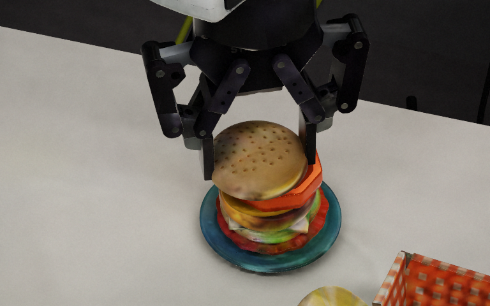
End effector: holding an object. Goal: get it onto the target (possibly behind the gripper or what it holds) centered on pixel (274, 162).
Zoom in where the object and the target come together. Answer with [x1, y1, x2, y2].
[180, 60, 390, 270]
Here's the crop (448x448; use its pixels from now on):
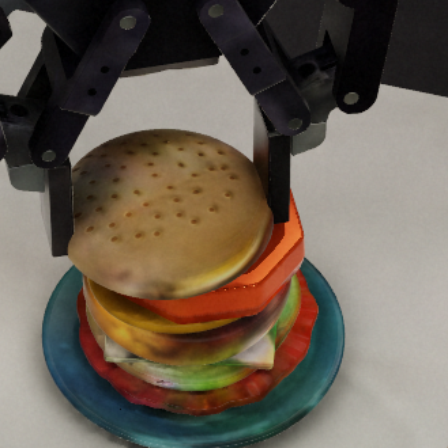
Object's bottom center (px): (164, 226)
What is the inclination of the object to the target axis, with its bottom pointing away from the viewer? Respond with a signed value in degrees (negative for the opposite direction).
-3.9
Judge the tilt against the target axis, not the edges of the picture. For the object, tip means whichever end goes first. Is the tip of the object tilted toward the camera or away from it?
toward
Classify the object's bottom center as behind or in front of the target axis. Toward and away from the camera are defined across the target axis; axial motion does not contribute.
In front
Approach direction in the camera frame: [0.00, 0.69, 0.72]
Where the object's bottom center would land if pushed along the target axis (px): (164, 233)
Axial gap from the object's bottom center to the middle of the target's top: 3.0 mm
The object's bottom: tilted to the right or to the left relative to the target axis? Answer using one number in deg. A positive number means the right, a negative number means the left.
1.2
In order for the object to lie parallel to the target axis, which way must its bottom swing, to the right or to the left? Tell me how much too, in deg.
1.2° left
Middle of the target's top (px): (200, 218)
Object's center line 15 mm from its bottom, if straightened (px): (164, 193)
